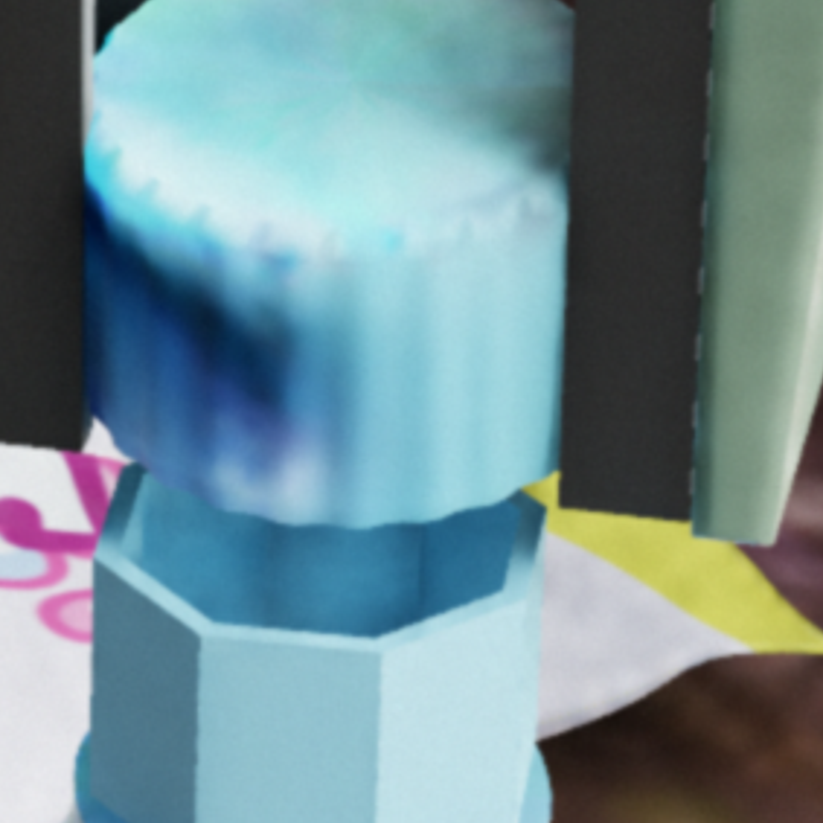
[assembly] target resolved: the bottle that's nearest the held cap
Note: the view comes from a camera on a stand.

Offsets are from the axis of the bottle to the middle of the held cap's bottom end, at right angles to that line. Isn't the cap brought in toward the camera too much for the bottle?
No

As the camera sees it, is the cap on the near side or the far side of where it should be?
the far side

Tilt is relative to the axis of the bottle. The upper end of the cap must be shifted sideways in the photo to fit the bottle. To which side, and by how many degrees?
Right, 2.0°

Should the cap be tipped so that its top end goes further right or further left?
right

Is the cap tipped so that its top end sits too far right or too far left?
left

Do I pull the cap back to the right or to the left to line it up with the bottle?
left

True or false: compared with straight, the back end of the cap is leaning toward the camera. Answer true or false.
true

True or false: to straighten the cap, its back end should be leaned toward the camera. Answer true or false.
false
